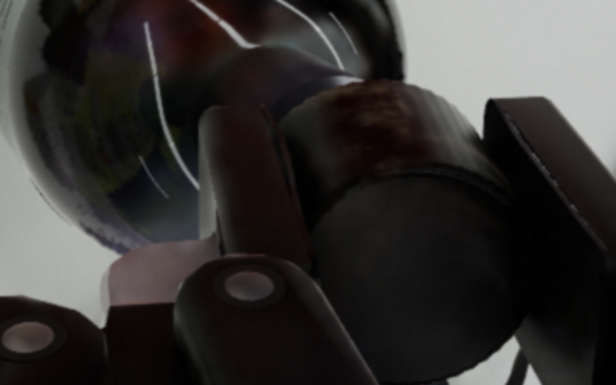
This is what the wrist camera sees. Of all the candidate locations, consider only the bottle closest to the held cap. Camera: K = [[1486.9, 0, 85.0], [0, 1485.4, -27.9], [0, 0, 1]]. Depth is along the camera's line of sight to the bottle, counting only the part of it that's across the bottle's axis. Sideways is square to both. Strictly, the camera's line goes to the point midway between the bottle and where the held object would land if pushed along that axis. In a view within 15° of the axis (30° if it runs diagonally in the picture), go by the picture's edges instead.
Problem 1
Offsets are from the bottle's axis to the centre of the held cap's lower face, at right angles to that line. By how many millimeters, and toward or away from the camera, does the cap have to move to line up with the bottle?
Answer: 1.4 mm away from the camera.
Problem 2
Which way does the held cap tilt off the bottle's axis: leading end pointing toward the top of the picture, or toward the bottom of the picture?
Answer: Up
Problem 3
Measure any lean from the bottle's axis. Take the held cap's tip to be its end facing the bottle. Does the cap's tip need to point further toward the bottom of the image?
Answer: Yes
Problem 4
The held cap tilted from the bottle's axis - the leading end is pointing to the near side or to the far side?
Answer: Far side
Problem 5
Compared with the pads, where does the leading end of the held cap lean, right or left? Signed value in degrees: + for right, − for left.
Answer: 0
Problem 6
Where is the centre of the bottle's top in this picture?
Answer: (327, 164)
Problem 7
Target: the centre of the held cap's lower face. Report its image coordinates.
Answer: (368, 186)
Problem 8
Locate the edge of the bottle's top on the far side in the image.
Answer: (389, 212)
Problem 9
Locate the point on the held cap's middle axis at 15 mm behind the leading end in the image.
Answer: (398, 256)
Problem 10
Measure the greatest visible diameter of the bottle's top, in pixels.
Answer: 185
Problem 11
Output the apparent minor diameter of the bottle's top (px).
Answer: 158
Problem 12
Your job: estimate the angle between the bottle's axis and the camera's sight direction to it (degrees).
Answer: 33
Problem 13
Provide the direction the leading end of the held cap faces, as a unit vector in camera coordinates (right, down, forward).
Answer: [-0.03, -0.35, 0.94]
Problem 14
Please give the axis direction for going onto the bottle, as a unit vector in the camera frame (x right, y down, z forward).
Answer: [-0.28, -0.22, 0.93]
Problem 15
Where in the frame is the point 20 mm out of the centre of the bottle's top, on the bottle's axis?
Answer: (408, 227)
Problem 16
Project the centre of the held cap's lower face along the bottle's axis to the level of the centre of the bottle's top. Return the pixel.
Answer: (324, 152)
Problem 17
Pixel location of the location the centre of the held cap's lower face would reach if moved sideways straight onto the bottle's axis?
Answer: (371, 199)
